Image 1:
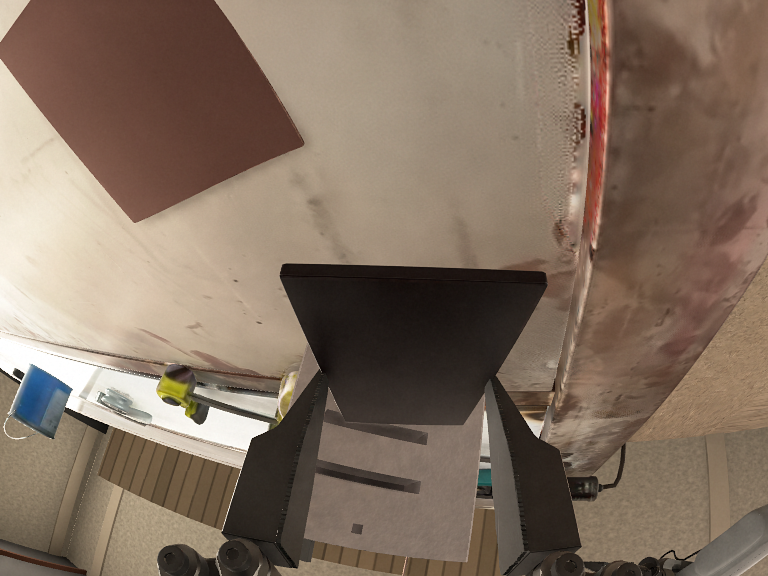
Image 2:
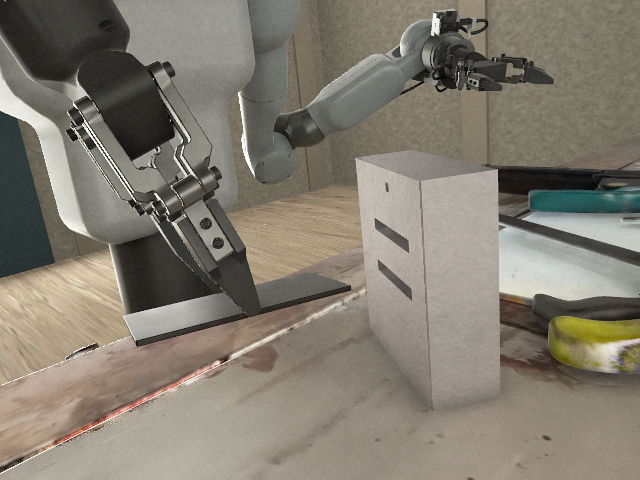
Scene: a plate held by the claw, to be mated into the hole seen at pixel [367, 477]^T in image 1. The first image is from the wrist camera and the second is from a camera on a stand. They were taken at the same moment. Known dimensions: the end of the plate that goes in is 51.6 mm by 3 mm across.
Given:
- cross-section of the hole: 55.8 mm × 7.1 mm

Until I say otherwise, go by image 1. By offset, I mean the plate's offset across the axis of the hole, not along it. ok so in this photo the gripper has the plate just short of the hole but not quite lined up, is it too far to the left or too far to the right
too far to the right
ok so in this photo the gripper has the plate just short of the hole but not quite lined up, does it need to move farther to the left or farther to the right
farther to the left
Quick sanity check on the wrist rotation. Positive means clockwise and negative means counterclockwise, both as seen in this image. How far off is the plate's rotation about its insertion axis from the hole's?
-7°
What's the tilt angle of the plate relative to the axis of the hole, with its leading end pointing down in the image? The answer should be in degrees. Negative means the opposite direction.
1
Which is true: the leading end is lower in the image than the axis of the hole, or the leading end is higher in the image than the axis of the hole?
Higher
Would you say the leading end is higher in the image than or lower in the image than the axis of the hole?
Higher
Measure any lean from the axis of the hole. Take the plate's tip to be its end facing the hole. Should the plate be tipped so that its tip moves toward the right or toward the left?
Its tip should move toward the left.
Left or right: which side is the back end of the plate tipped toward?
Left
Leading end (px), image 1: x=404, y=421
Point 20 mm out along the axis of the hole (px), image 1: x=376, y=473
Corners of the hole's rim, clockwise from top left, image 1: x=314, y=458, x=421, y=481, x=419, y=494, x=310, y=471
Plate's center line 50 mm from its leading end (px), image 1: x=407, y=383
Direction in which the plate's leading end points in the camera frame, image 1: [0.03, 0.55, 0.83]
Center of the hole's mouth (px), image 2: x=390, y=234
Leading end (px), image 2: x=329, y=280
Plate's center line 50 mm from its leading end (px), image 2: x=246, y=300
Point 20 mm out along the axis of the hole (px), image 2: x=356, y=239
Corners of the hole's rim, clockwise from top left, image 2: x=374, y=217, x=408, y=240, x=409, y=253, x=375, y=228
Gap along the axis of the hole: 37 mm
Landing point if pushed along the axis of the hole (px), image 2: x=390, y=269
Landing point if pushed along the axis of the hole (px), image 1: x=384, y=437
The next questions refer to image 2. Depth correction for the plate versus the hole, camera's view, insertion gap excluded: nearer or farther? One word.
nearer
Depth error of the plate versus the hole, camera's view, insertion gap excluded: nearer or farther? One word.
farther
